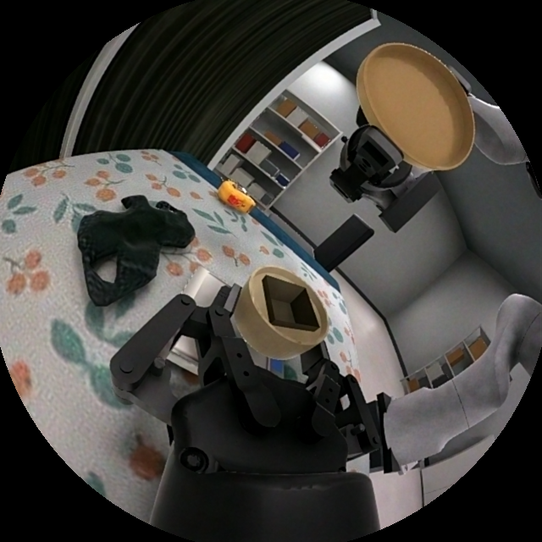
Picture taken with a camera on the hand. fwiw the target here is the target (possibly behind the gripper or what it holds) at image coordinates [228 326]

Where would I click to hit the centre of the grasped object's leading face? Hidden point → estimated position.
(271, 322)

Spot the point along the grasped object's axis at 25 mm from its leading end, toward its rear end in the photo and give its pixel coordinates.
(290, 303)

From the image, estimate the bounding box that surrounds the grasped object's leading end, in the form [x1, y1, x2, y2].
[233, 289, 304, 360]

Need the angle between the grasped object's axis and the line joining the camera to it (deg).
47°

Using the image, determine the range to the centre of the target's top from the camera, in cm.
17.7 cm

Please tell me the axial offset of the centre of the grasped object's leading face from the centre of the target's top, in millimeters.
39.3 mm

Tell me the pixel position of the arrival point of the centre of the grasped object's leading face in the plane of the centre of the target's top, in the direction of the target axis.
(243, 342)

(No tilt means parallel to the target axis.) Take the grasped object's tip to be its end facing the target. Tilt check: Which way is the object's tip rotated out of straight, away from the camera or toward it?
The tip is rotated 6° away from the camera.

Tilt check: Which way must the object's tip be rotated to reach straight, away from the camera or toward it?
The tip must be rotated 6° toward the camera.

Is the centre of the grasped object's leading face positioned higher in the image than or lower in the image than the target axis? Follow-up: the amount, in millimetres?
lower, 19.2 mm

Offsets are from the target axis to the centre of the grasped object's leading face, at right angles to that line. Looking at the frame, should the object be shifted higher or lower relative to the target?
Higher

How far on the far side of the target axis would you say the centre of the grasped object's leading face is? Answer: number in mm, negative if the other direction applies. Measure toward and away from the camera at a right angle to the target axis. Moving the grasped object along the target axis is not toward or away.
1.5

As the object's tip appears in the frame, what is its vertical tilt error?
Tip tilted down

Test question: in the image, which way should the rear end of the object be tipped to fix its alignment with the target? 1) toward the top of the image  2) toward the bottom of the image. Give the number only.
2
